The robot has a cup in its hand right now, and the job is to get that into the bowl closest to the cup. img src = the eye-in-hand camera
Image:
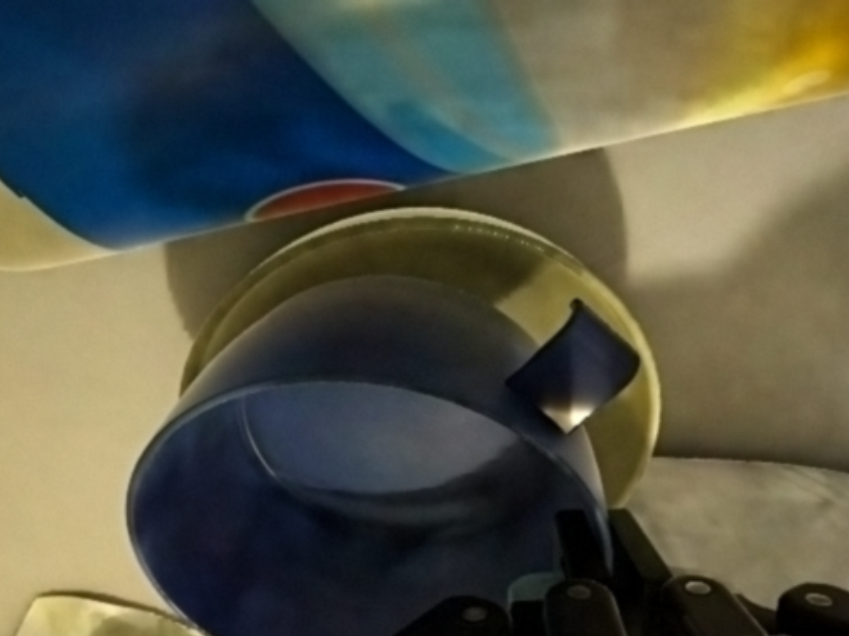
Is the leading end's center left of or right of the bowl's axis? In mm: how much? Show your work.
Leading end at (401, 425), bowl at (426, 448)
Gap along the axis ≈ 9.9 mm
Pushed straight in, it lands at (401, 403)
Its miss has a component of 23.3 px left
Scale that way ≈ 3.42 px/mm
Offset = 23.3 / 3.42 = 6.8 mm
Answer: left, 6.8 mm
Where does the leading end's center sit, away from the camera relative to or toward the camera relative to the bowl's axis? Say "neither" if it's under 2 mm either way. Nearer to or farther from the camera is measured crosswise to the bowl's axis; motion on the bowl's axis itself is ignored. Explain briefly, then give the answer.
Leading end at (401, 425), bowl at (426, 448)
Gap along the axis ≈ 9.9 mm
Pushed straight in, it lands at (401, 403)
Its miss has a component of 45.1 px toward the camera
Scale that way ≈ 2.69 px/mm
Offset = 45.1 / 2.69 = 16.8 mm
Answer: toward
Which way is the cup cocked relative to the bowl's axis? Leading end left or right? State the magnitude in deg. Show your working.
Leading end at (401, 425)
50 mm back along its center line: (373, 562)
If it were straight, that would be at (401, 562)
The difference has a component of 29.0 px left
At about 4.48 px/mm, that's 29.0 / 4.48 = 6.5 mm
Its rear end leans asin(6.5 / 50) = 7° that way, so its leading end points right
Answer: right, 7°
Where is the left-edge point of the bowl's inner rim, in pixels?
(192, 452)
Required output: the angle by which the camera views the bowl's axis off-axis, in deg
40°
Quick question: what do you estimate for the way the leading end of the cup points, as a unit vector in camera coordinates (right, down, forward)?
[0.05, -0.68, 0.73]
